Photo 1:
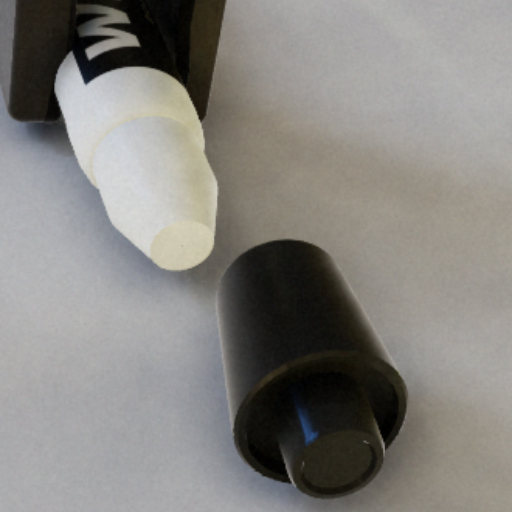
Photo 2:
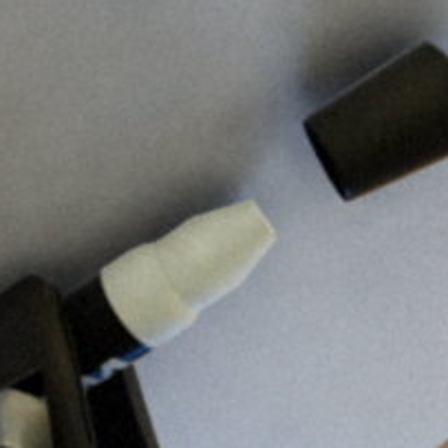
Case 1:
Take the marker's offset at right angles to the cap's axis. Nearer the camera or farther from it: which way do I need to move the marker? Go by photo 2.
Nearer the camera.
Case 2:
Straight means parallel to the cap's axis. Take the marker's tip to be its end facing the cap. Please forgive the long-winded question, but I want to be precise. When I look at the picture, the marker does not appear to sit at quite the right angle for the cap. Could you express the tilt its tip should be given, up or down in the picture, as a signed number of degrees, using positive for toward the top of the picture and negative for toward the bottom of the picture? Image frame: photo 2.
-7.1°
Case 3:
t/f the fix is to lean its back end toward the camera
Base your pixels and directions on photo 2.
true
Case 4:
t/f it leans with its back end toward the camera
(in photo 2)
false
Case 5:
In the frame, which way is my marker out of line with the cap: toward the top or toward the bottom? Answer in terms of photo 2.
bottom
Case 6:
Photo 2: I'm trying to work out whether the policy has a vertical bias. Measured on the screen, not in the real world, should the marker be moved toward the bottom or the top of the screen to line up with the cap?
Top
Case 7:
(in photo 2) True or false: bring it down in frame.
False
